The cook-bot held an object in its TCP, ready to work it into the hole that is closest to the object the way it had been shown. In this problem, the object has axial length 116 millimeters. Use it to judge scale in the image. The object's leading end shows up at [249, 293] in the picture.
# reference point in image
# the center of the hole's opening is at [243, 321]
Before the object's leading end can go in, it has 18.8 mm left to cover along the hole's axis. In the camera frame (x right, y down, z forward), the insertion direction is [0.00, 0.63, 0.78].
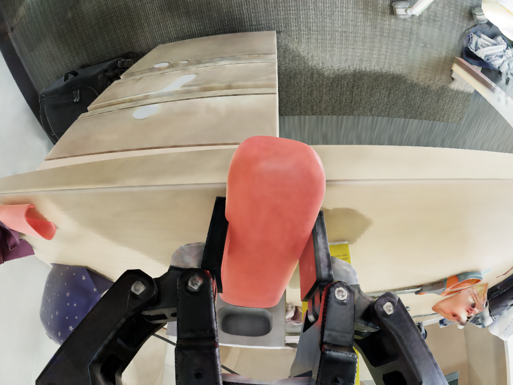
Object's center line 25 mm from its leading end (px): [253, 277]
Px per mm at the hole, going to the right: 1.4
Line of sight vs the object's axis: 23.7°
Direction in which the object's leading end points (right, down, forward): [-0.12, 0.73, 0.67]
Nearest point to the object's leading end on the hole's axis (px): [242, 317]
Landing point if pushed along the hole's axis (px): [250, 299]
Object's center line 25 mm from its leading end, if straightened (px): [248, 282]
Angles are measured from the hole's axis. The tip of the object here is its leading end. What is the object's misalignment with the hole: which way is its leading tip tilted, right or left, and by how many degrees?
Left, 7.0 degrees
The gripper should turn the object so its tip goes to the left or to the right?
So the tip goes to the right.
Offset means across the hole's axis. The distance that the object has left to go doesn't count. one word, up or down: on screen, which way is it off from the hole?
up
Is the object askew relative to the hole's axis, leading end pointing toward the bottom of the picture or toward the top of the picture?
Down
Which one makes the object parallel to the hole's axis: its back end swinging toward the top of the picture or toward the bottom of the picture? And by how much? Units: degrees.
8.0° down
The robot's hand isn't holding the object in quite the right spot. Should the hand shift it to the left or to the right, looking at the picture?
It should shift it to the left.
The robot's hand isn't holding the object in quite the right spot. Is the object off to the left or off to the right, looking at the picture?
It's off to the right.
